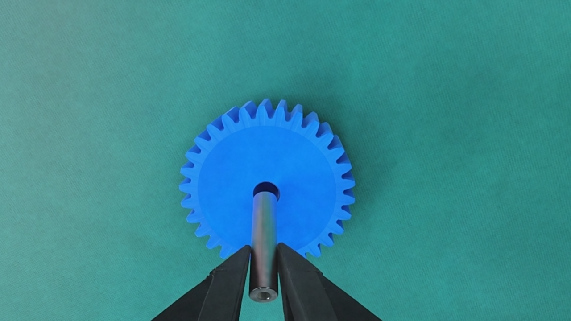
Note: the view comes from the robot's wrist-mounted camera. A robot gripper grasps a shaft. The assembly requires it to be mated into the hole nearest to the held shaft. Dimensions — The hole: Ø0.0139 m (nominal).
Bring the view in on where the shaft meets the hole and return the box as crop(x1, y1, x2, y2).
crop(200, 150, 350, 300)
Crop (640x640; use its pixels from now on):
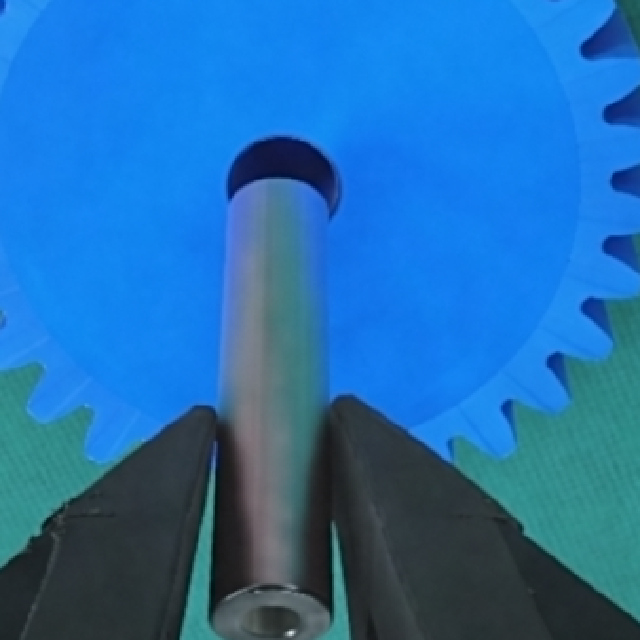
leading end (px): (277, 210)
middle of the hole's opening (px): (283, 189)
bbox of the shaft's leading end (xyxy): [228, 175, 327, 244]
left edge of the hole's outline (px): (231, 176)
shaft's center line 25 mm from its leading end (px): (275, 379)
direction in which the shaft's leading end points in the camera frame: [-0.03, -0.65, 0.76]
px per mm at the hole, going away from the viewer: 7.2
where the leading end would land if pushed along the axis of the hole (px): (287, 172)

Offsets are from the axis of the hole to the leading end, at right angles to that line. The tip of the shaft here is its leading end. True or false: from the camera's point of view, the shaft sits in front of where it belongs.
True

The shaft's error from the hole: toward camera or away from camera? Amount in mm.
Toward camera, 2 mm.

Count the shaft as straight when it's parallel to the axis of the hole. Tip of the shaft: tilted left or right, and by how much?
Left by 9.3°

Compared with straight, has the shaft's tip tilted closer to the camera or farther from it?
Closer to the camera.

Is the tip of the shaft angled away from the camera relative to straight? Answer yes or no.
no
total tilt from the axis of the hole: 24.8 degrees
